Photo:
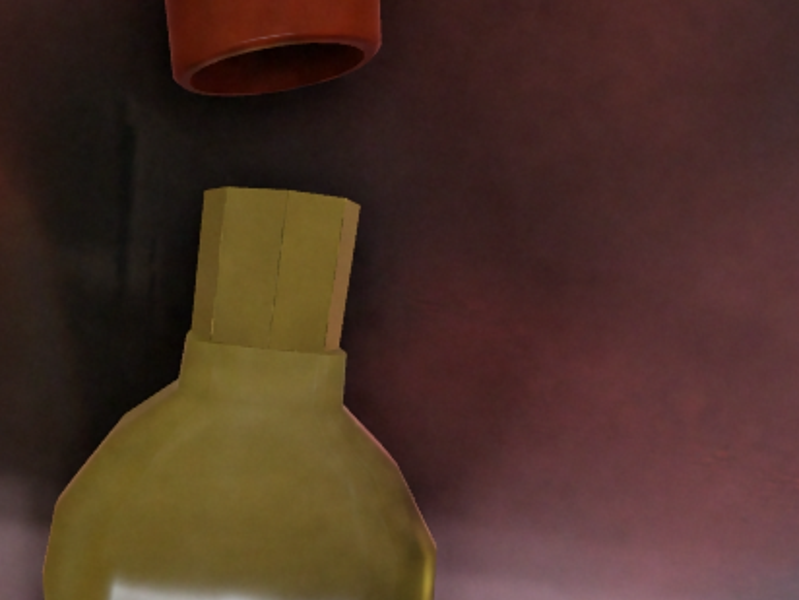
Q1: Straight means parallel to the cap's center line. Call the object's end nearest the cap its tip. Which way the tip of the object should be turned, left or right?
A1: It should be turned to the left.

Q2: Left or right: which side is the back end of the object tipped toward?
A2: Left

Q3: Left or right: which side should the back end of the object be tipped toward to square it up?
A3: Right

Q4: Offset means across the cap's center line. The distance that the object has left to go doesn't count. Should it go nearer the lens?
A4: No

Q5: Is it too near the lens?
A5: Yes

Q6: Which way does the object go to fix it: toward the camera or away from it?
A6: Away from the camera, 1.5 mm.
